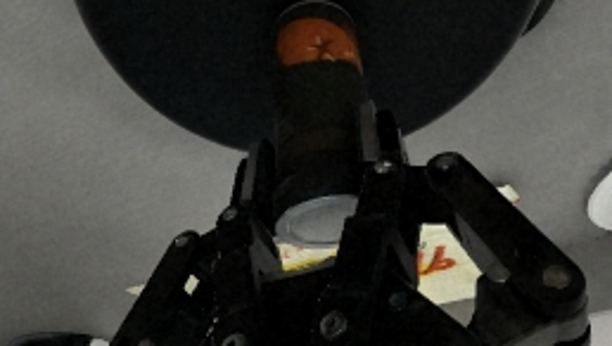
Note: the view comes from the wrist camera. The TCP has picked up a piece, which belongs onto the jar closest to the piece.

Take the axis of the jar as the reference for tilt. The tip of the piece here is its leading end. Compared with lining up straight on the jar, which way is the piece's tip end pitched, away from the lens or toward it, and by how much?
Toward the lens, 5°

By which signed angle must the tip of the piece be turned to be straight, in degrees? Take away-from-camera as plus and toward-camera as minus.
+5°

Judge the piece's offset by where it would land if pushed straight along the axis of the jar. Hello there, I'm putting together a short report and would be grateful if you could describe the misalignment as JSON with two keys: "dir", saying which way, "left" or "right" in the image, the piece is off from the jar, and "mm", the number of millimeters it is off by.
{"dir": "left", "mm": 1.4}

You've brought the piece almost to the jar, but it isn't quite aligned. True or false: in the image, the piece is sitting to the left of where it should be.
True

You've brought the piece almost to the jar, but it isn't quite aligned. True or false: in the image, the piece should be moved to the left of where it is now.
False
